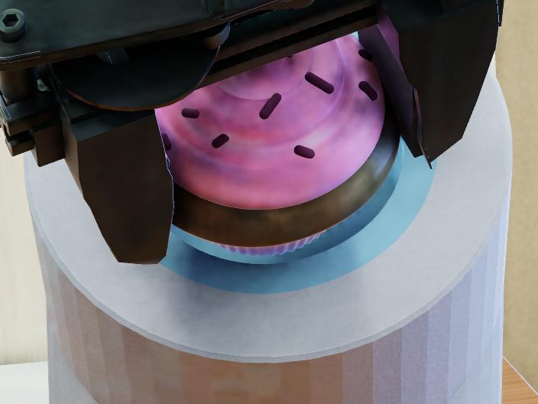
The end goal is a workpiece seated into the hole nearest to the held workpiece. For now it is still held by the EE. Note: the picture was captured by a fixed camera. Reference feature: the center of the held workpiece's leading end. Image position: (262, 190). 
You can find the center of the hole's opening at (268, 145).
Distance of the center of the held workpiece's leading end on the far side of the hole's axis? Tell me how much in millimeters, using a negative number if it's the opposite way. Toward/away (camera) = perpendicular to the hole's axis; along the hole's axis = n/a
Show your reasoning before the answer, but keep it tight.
Leading end at (262, 190), hole at (268, 145)
Gap along the axis ≈ 1.6 mm
Pushed straight in, it lands at (262, 194)
Its miss has a component of 49.3 px toward the camera
Scale that way ≈ 4.43 px/mm
Offset = 49.3 / 4.43 = 11.1 mm
Final answer: -11.1

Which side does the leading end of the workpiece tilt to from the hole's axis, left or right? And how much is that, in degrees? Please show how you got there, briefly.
Leading end at (262, 190)
30 mm back along its center line: (258, 103)
If it were straight, that would be at (257, 104)
The difference has a component of 1.8 px right
At about 5.49 px/mm, that's 1.8 / 5.49 = 0.3 mm
Its rear end leans asin(0.3 / 30) = 1° that way, so its leading end points left
Final answer: left, 1°

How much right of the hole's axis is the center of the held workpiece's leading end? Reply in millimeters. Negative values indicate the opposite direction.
-1.6

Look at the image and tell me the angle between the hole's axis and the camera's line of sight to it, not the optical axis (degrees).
32°

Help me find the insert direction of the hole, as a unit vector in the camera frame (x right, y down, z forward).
[0.00, 0.53, 0.85]

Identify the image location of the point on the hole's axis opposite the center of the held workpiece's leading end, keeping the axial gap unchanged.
(267, 140)
